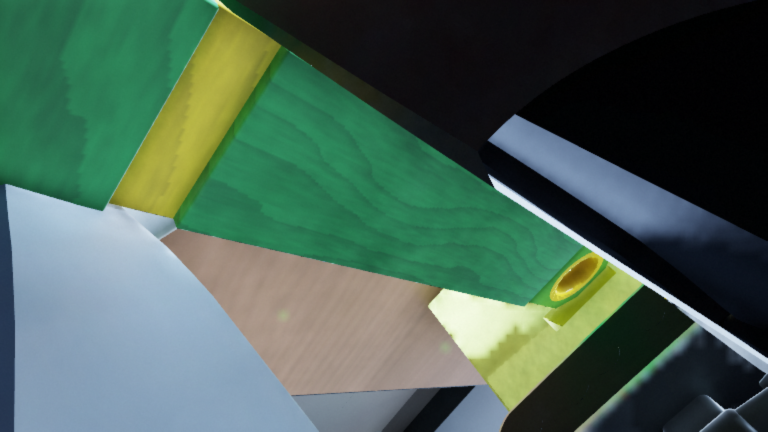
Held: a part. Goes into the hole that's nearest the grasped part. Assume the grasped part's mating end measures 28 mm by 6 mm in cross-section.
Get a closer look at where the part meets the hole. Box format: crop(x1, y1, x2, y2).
crop(460, 140, 720, 400)
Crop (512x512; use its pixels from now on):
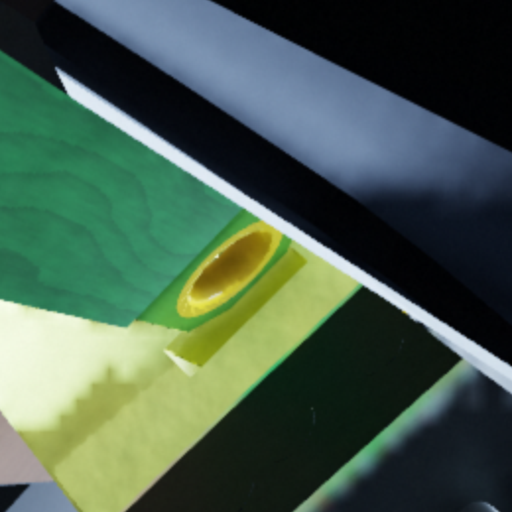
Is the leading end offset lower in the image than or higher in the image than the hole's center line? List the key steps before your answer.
Leading end at (245, 269), hole at (233, 306)
Gap along the axis ≈ 3.4 mm
Pushed straight in, it lands at (251, 273)
Its miss has a component of 30.4 px toward the top of the picture
Scale that way ≈ 5.55 px/mm
Offset = 30.4 / 5.55 = 5.5 mm
Answer: higher
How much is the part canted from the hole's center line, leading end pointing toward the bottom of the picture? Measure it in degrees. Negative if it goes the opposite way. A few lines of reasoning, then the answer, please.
Leading end at (245, 269)
50 mm back along its center line: (122, 217)
If it were straight, that would be at (135, 187)
The difference has a component of 25.4 px toward the bottom of the picture
At about 6.89 px/mm, that's 25.4 / 6.89 = 3.7 mm
Its back end leans asin(3.7 / 50) = 4° that way, so its leading end points toward the top of the picture
Answer: -4
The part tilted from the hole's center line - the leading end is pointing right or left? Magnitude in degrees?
3° right
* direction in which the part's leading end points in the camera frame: [0.64, 0.23, 0.73]
